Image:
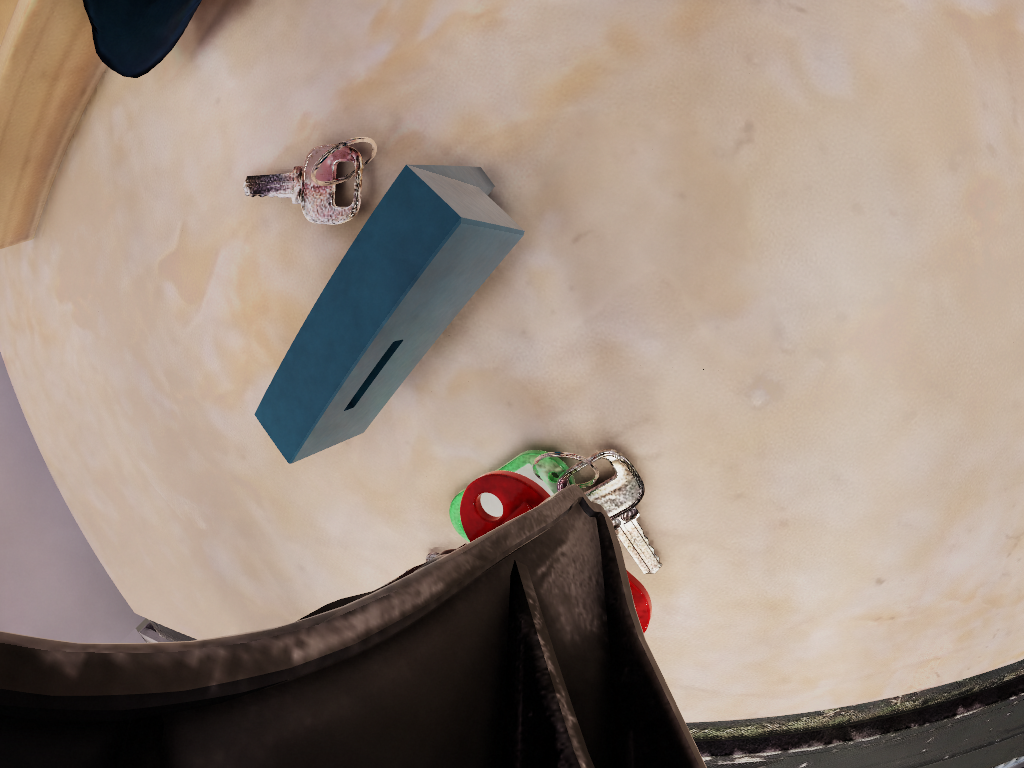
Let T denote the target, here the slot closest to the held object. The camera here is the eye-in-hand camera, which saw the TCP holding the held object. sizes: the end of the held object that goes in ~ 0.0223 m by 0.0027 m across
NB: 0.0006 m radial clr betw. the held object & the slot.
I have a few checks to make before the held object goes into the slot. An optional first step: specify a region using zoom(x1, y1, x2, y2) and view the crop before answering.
zoom(260, 270, 580, 590)
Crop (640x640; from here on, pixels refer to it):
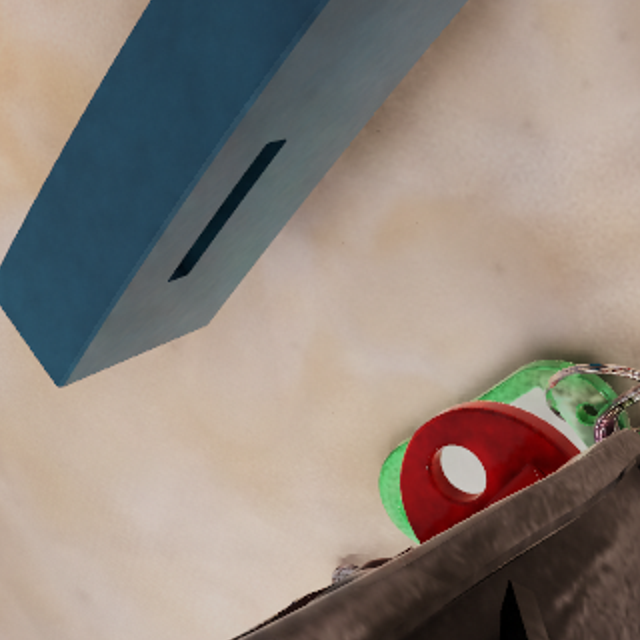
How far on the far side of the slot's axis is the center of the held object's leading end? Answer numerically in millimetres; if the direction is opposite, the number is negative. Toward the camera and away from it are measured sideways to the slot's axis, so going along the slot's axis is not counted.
-2
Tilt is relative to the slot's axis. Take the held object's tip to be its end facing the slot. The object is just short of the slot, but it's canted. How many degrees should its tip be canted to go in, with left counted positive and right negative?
-3°
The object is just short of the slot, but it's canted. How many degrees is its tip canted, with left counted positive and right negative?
+3°
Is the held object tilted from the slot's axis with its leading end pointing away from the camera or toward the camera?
away
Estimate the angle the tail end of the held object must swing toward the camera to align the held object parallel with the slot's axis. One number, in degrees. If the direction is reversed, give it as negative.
-4
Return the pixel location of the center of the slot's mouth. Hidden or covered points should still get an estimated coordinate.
[224, 213]
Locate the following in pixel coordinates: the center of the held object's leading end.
[420, 427]
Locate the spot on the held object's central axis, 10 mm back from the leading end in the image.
[487, 494]
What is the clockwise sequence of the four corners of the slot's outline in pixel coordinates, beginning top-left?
[266, 142], [288, 138], [187, 275], [166, 282]
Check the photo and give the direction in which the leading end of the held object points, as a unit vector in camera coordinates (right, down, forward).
[-0.71, -0.68, 0.19]
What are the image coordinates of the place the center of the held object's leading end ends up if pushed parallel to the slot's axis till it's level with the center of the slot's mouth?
[227, 201]
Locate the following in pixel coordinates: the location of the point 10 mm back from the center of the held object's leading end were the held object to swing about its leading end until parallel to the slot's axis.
[484, 497]
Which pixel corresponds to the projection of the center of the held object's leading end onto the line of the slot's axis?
[413, 435]
